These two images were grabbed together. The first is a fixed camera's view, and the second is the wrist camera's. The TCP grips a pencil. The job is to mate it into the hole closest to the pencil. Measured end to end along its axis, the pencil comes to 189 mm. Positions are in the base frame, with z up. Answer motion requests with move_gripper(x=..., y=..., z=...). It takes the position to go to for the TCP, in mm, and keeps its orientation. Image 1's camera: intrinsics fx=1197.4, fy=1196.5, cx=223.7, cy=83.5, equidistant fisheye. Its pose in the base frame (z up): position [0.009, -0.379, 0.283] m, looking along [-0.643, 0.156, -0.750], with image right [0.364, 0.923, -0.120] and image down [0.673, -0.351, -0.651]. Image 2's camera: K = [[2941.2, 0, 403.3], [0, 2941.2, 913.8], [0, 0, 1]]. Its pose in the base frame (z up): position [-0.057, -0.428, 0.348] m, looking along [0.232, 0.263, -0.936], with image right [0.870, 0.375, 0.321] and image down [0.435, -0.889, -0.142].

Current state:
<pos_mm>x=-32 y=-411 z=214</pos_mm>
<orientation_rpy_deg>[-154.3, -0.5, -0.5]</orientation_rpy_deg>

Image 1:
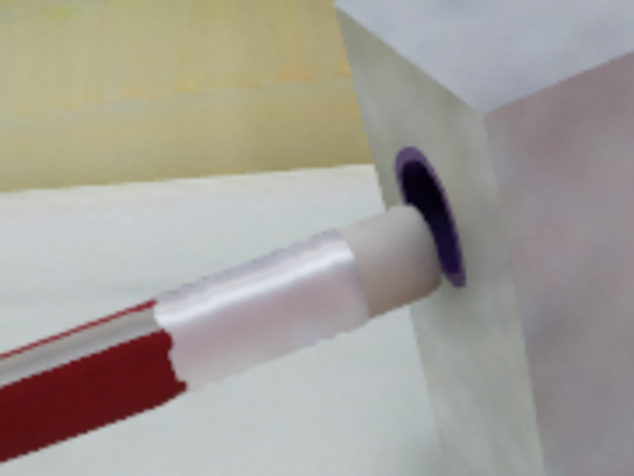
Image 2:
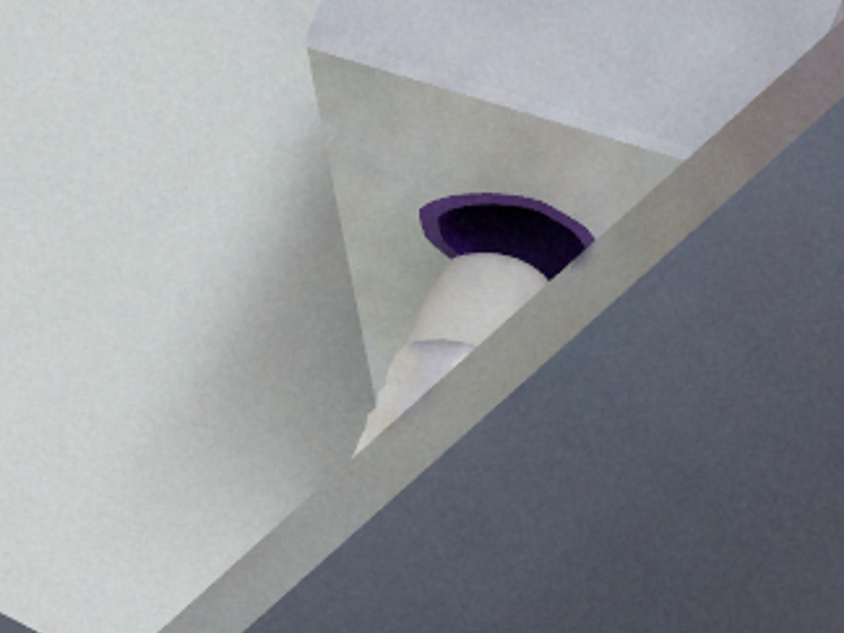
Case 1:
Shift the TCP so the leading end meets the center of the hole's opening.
move_gripper(x=-32, y=-410, z=217)

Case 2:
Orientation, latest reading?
[-154.3, -0.5, -0.5]
